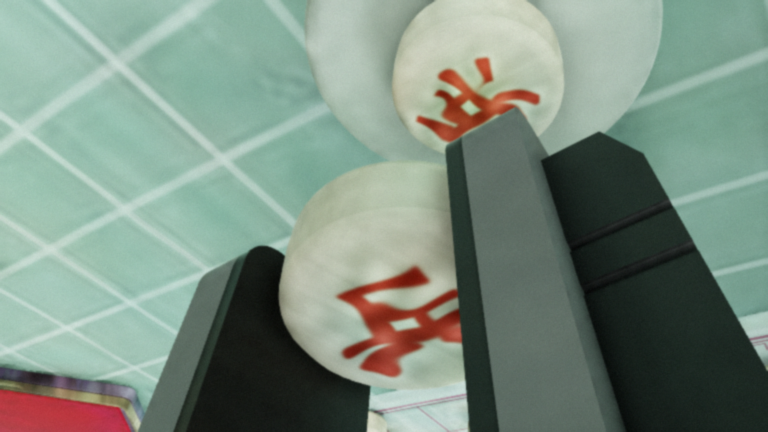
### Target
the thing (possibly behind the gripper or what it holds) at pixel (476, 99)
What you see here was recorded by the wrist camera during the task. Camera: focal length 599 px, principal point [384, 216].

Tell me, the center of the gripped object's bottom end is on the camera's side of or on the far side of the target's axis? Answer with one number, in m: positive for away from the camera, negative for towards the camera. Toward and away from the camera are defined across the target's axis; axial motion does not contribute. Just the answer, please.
-0.002

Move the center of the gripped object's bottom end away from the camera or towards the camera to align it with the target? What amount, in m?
0.002 m away

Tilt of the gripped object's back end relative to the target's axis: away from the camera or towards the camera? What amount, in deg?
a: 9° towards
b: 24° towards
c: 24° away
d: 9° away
a

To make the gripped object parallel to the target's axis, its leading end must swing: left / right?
right

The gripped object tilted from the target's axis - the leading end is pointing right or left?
left

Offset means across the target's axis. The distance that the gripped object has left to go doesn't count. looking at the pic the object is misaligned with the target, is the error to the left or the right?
to the left

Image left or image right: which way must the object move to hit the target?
Image right

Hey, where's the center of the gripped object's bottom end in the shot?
[406, 249]

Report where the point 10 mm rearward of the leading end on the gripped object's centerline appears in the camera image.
[405, 319]

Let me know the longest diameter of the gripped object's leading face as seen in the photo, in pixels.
230

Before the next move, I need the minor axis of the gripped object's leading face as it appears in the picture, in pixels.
171

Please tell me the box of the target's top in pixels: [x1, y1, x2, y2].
[391, 21, 563, 162]

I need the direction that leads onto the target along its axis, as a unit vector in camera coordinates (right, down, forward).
[0.11, -0.74, 0.67]

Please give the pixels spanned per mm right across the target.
6.9

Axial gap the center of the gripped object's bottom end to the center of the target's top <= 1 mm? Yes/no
no

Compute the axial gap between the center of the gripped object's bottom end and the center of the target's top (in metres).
0.031

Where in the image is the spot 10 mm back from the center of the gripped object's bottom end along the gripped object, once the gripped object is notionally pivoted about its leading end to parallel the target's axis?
[397, 328]

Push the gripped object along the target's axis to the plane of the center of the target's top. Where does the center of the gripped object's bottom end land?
[425, 83]
